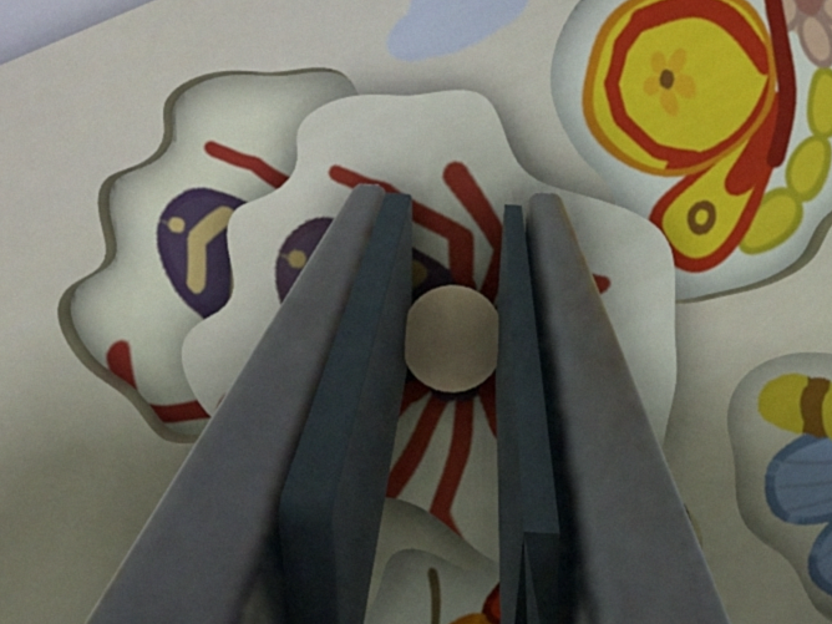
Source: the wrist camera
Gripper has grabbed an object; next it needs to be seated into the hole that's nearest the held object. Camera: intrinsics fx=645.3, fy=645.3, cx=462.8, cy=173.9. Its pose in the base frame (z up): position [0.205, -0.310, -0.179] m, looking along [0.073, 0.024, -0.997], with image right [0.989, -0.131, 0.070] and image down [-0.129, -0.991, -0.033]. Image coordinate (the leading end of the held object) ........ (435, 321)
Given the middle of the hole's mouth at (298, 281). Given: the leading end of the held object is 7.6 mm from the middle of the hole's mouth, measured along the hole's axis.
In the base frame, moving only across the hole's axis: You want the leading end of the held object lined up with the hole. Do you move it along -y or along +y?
+y

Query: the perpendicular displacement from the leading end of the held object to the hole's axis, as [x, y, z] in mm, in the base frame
[-19.2, 7.2, 0.0]

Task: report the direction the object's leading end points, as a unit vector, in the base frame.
[0.06, -0.11, -0.99]

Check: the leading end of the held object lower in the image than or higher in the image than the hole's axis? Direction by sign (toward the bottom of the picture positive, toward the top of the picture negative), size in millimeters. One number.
4.7

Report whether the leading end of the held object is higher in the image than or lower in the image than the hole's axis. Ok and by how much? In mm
4.7 mm lower

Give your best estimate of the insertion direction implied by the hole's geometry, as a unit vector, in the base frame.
[0.00, 0.00, -1.00]

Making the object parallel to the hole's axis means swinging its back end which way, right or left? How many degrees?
4 degrees right

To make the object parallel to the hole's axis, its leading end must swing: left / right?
left

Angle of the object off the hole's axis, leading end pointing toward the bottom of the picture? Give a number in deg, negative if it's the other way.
6
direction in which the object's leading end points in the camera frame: [0.00, 0.14, 0.99]
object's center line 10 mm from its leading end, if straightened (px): (437, 337)
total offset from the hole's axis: 20.5 mm
